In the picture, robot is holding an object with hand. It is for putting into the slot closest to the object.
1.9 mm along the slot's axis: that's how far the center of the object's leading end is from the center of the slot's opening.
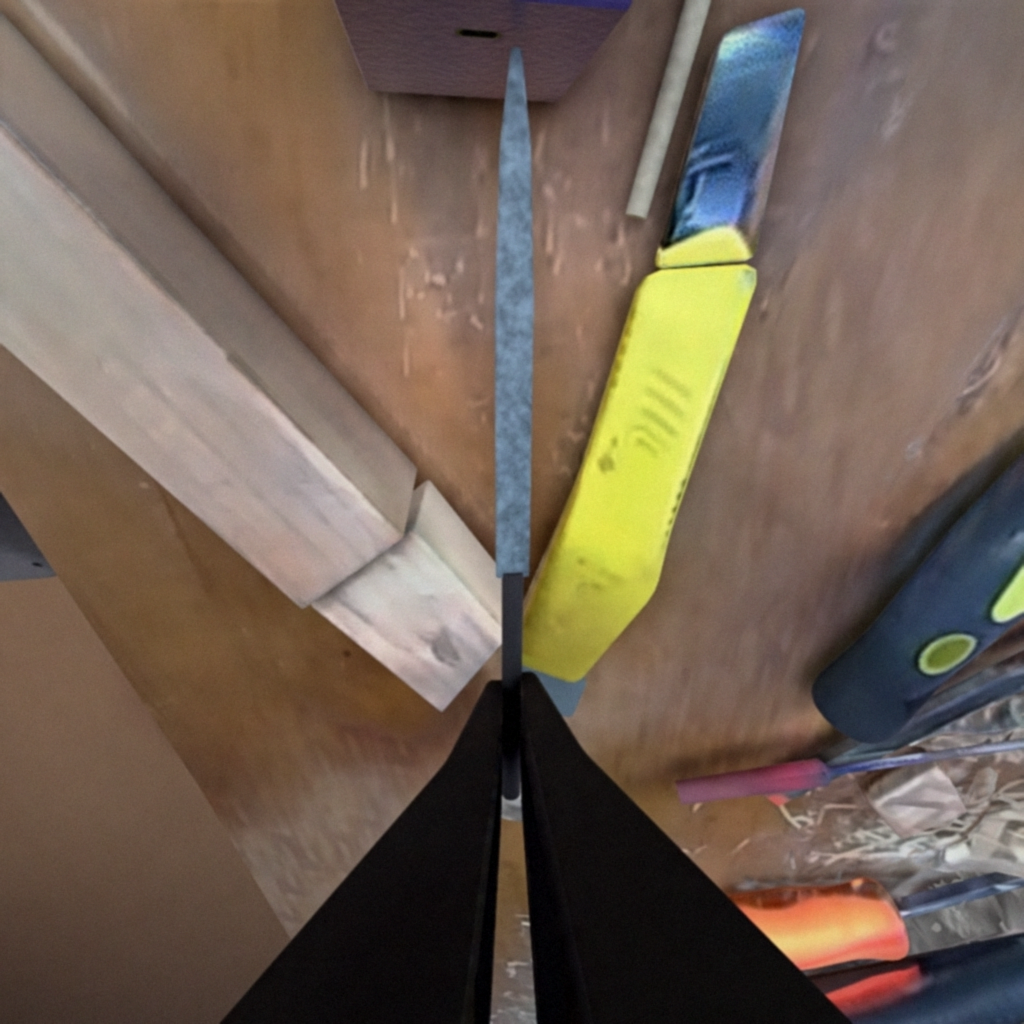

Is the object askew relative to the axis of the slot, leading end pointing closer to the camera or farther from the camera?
Farther
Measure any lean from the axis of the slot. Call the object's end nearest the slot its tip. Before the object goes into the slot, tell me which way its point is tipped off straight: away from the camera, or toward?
Away
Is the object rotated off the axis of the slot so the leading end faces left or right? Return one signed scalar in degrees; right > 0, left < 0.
-0.4
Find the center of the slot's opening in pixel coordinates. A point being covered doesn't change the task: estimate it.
(478, 33)
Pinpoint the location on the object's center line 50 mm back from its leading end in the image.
(513, 395)
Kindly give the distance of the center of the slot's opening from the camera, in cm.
10.1 cm
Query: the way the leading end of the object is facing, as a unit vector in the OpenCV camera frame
[0.00, -0.96, -0.29]
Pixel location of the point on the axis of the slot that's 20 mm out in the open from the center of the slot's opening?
(480, 194)
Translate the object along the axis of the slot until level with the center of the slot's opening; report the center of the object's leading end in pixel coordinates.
(516, 33)
